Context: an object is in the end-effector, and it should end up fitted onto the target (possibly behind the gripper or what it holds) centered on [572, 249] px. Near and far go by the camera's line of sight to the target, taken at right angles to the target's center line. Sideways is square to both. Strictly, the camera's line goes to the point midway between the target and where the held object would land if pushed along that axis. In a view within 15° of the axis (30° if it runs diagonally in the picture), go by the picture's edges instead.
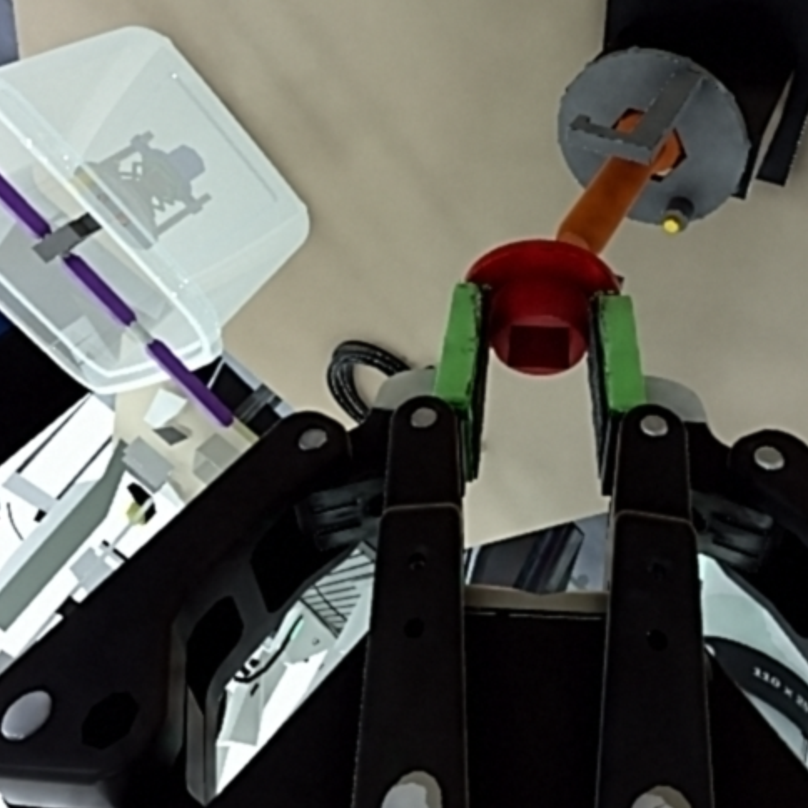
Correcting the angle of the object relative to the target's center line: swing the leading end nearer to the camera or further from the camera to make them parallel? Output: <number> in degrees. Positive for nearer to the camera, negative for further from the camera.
10.2
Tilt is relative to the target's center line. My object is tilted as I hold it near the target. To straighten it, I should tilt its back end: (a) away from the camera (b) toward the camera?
a
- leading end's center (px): (540,298)
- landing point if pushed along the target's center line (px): (573,249)
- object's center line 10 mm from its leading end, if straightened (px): (522,324)
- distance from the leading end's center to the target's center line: 0.3 mm
